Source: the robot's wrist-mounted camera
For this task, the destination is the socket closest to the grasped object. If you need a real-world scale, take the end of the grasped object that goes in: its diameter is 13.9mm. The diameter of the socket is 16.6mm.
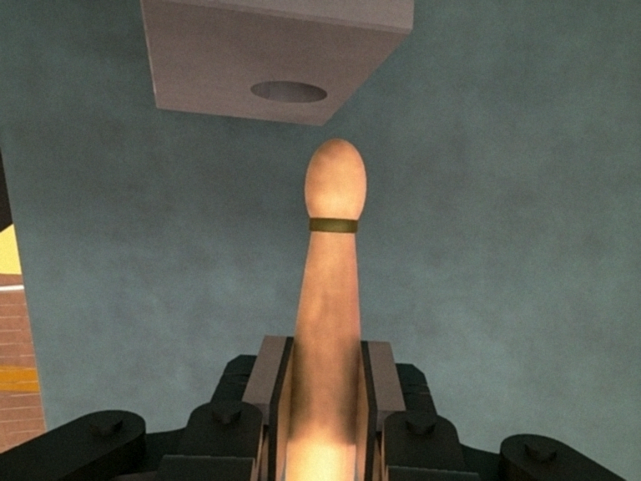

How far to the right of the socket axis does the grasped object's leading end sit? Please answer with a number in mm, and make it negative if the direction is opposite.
11.5

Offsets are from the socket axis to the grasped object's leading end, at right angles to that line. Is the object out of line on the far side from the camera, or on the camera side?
On the far side from the camera, 6.6 mm.

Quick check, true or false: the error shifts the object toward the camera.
False

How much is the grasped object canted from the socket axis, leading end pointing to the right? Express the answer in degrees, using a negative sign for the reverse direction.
0

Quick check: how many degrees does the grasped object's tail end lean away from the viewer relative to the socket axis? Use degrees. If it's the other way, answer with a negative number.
4

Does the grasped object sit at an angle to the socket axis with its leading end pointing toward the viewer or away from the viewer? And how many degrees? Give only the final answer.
4 degrees toward

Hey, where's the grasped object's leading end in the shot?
(338, 139)

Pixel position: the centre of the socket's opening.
(288, 92)

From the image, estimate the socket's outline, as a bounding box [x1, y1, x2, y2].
[250, 80, 327, 102]

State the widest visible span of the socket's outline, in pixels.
77

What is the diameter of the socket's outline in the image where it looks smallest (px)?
21

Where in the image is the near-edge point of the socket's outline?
(288, 81)

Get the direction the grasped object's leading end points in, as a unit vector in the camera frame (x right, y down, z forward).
[0.06, -1.00, -0.01]

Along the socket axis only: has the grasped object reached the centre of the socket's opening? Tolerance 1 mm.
No

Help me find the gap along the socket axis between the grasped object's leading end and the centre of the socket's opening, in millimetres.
8.0

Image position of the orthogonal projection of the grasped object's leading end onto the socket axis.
(286, 129)

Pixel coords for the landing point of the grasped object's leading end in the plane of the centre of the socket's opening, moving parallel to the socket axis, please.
(340, 104)

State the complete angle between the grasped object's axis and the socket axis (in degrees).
4
